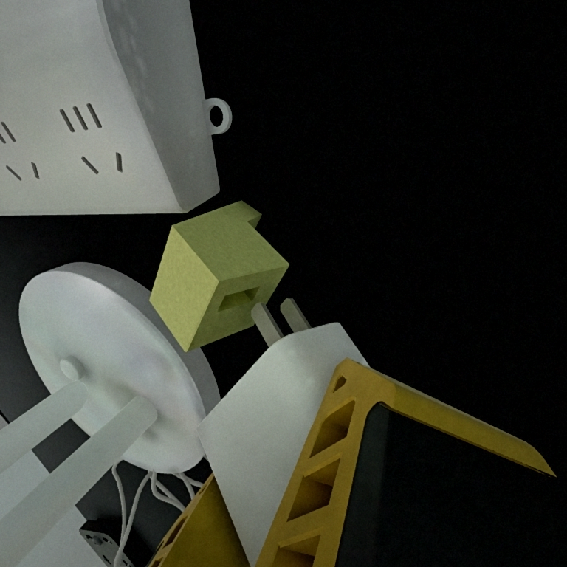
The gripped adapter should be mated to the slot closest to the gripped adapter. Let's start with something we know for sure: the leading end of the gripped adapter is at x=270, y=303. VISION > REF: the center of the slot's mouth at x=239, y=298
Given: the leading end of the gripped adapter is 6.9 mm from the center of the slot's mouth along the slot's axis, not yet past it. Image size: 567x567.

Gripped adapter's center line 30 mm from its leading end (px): x=321, y=387
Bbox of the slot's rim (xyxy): [216, 286, 260, 312]
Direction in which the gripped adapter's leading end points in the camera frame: [-0.49, -0.76, 0.42]
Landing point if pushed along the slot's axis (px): x=257, y=289
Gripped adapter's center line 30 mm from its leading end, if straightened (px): x=335, y=376

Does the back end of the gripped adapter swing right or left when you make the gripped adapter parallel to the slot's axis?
Right

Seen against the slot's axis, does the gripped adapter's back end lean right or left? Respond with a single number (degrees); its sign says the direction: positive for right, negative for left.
-10

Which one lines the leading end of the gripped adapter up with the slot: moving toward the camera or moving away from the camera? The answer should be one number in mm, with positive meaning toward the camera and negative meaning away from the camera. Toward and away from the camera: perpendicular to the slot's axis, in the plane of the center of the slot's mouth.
3.9

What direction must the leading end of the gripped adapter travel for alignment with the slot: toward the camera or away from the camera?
Toward
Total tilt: 10°
